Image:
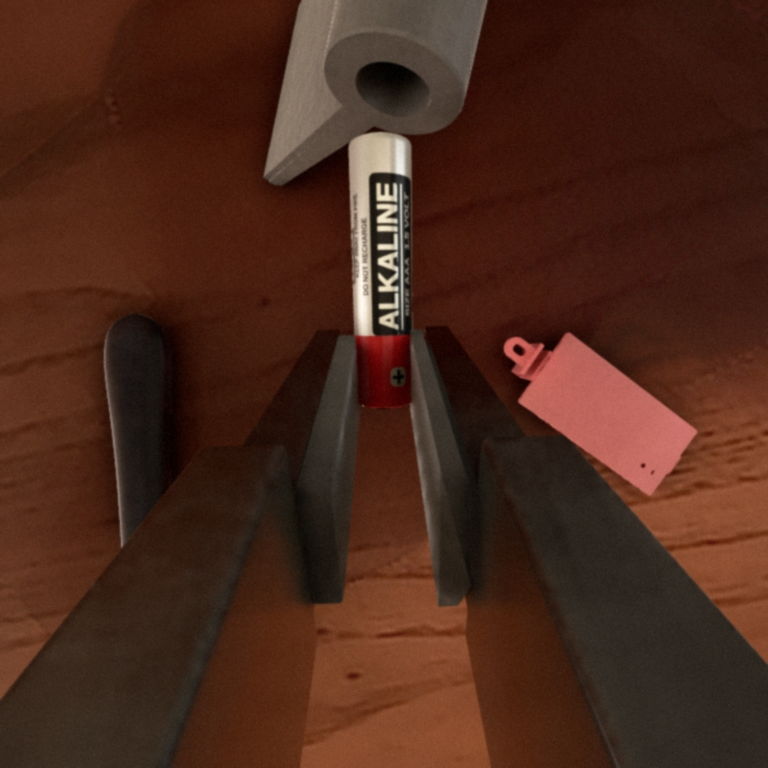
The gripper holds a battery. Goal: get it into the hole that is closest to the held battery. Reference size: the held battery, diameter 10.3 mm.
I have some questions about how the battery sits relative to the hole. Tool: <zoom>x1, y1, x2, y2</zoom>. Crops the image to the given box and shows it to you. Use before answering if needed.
<zoom>180, 0, 610, 430</zoom>
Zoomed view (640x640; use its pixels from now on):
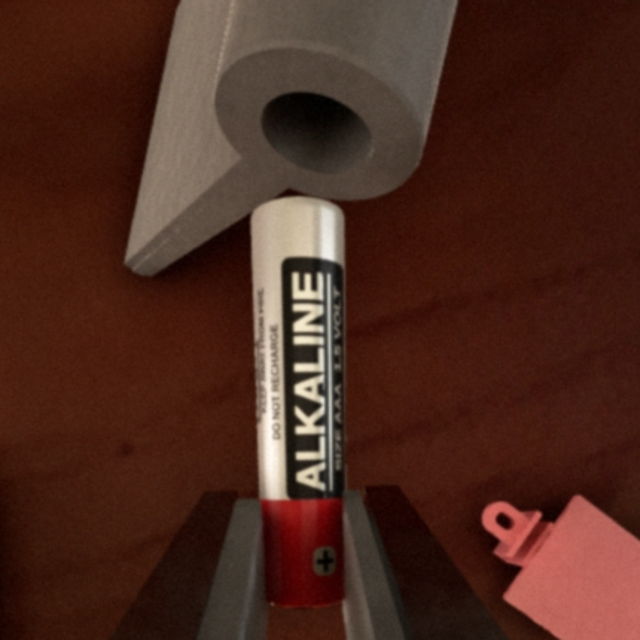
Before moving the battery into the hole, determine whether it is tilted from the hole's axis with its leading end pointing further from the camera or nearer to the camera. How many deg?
nearer, 5°
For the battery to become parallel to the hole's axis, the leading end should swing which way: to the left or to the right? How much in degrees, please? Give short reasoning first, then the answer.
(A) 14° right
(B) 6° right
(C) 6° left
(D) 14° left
Leading end at (297, 214)
30 mm back along its center line: (302, 489)
If it were straight, that would be at (238, 481)
The difference has a component of 65.1 px to the right
At about 8.66 px/mm, that's 65.1 / 8.66 = 7.5 mm
Its back end leans asin(7.5 / 30) = 14° that way, so its leading end points to the left
Final answer: A
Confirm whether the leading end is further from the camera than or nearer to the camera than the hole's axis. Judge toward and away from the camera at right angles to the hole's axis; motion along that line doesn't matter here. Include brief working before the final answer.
Leading end at (297, 214), hole at (317, 136)
Gap along the axis ≈ 10.2 mm
Pushed straight in, it lands at (318, 120)
Its miss has a component of 15.4 px nearer to the camera
Scale that way ≈ 5.97 px/mm
Offset = 15.4 / 5.97 = 2.6 mm
Final answer: nearer
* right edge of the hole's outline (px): (372, 154)
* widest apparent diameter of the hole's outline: 117 px
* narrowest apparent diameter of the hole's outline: 75 px
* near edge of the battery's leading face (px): (303, 193)
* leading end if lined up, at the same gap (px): (297, 226)
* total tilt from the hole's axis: 15°
